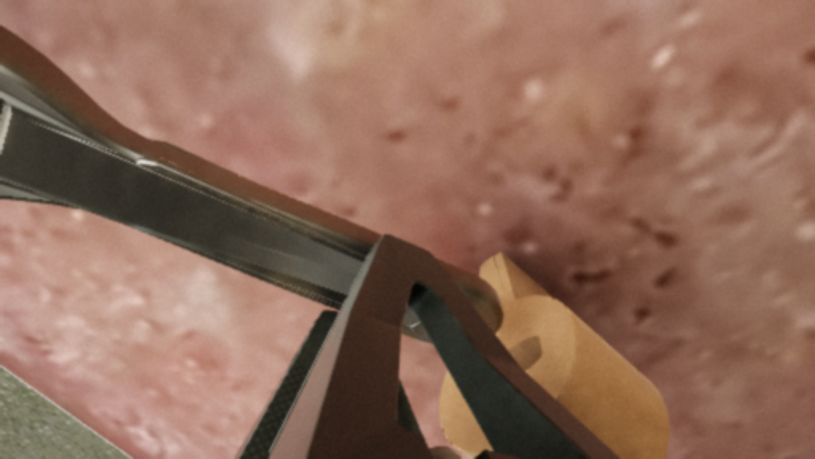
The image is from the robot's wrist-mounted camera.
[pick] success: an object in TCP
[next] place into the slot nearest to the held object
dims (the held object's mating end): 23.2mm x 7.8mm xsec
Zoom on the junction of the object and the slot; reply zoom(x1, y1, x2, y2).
zoom(200, 0, 650, 450)
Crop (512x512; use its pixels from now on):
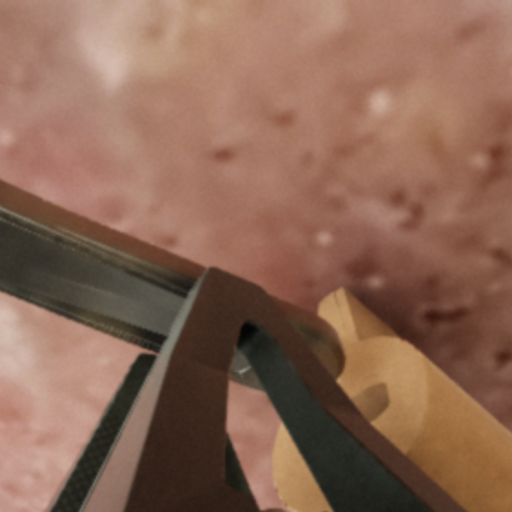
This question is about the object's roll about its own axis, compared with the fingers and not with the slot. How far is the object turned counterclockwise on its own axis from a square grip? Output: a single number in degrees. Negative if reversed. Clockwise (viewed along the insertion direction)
-2
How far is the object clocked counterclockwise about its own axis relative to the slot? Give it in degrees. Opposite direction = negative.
-1
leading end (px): (335, 373)
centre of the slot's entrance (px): (344, 420)
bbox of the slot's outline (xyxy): [302, 384, 389, 456]
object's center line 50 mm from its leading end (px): (144, 294)
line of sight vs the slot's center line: 53°
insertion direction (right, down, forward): [0.71, 0.59, 0.38]
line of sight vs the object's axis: 54°
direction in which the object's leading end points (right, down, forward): [0.83, 0.38, 0.42]
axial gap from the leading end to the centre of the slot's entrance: 8.8 mm
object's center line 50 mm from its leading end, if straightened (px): (173, 241)
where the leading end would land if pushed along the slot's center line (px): (360, 393)
